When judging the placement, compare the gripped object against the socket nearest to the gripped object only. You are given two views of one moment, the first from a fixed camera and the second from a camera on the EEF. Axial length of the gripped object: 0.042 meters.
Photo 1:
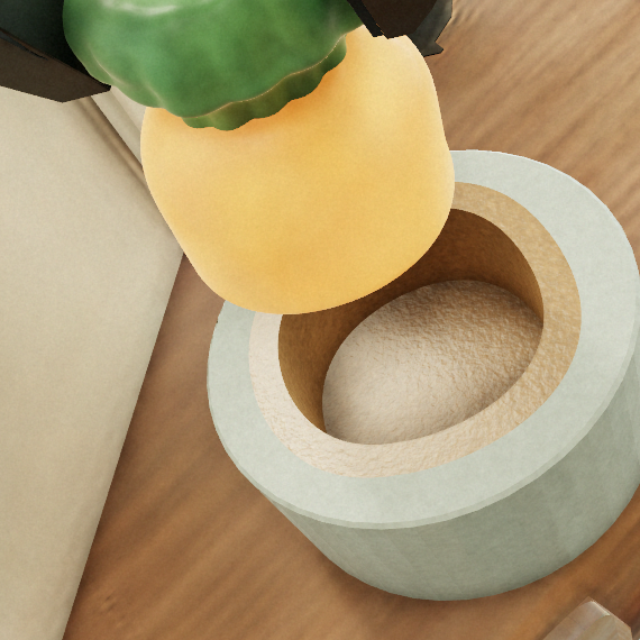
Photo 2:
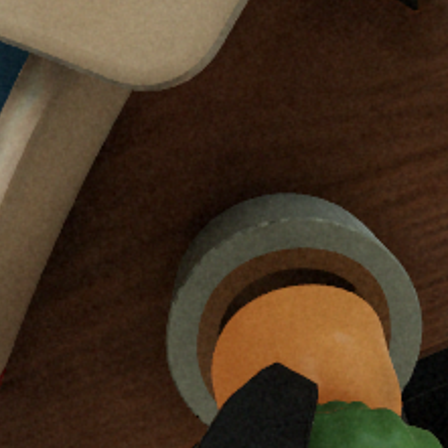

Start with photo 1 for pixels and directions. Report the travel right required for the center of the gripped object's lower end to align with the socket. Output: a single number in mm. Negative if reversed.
2.5

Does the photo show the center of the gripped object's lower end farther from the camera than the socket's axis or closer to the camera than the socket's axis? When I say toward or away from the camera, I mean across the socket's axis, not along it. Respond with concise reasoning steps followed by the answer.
Photo 1: leading end at (315, 192), socket at (403, 319)
Photo 2: leading end at (300, 362), socket at (297, 346)
Let g be the gap along the axis, d the offset away from photo 1's camera, and s the offset to the right in photo 1
s ≈ -2.5 mm
In photo 1 it looks 20.8 mm out along the axis: 0.62 g + 0.78 d + 0.01 s = 20.8
In photo 2 it looks 3.6 mm out along the axis: 0.45 g - 0.86 d + 0.24 s = 3.6
Solving: g = 24.0 mm, d = 7.7 mm
Answer: Farther

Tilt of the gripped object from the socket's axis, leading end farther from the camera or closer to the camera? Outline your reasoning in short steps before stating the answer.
Leading end at (315, 192)
30 mm back along its center line: (239, 22)
If it were straight, that would be at (214, 9)
The difference has a component of 21.6 px closer to the camera
At about 5.22 px/mm, that's 21.6 / 5.22 = 4.1 mm
Its back end leans asin(4.1 / 30) = 8° that way, so its leading end points farther from the camera
Answer: Farther

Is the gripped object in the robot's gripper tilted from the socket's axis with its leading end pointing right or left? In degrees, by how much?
3° left
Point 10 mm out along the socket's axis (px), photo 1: (383, 280)
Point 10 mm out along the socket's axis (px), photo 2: (303, 363)
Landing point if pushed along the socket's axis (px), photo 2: (287, 319)
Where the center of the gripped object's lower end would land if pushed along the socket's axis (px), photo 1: (371, 294)

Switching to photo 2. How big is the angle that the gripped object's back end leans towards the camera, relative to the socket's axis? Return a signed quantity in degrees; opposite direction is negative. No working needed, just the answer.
-9

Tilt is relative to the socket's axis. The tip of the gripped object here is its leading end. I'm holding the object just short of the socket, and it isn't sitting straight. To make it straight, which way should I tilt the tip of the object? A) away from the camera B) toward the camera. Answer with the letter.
A
